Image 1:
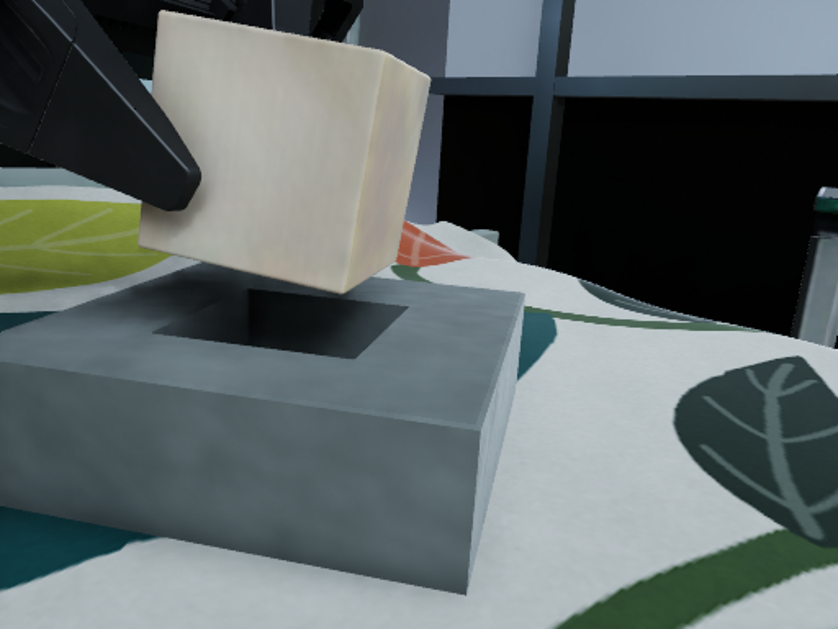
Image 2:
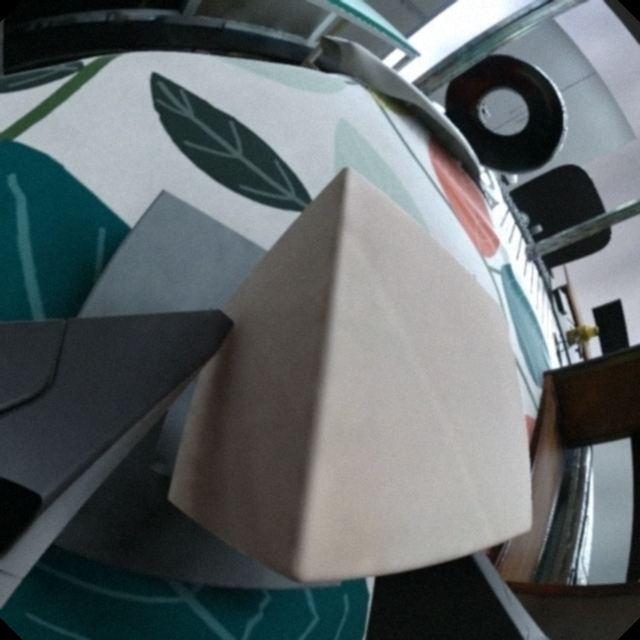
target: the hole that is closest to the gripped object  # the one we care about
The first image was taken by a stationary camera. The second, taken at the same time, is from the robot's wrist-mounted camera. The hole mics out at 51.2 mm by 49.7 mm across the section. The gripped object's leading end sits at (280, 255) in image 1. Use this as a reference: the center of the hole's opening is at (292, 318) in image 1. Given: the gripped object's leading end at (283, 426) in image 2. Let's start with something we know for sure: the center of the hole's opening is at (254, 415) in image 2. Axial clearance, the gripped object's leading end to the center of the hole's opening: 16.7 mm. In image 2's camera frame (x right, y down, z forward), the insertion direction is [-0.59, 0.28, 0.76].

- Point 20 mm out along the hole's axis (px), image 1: (293, 242)
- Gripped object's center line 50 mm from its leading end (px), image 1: (309, 49)
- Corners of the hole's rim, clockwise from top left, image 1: (150, 333), (245, 288), (409, 306), (357, 360)
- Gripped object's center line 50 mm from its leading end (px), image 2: (465, 372)
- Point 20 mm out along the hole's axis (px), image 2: (287, 414)
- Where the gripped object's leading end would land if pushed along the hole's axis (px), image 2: (256, 425)
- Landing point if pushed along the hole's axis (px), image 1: (280, 318)
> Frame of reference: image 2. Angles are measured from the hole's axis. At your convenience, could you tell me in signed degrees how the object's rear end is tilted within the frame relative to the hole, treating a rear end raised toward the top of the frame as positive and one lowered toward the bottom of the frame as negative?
+7°
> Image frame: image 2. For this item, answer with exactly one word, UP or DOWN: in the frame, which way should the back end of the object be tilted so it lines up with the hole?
DOWN
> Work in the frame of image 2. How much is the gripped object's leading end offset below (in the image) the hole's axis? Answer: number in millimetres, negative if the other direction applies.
3.1
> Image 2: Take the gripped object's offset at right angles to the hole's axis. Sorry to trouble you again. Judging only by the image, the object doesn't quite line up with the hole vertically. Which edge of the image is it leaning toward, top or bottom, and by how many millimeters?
Bottom, 3.1 mm
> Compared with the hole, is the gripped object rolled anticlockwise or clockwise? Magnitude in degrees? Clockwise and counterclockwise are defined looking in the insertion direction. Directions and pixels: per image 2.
Anticlockwise, 1°
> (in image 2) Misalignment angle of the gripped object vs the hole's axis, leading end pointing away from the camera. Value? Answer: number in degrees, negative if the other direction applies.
0
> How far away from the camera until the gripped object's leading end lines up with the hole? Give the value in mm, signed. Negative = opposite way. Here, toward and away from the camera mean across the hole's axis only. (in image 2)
-0.8
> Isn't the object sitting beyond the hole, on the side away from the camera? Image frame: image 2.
Yes
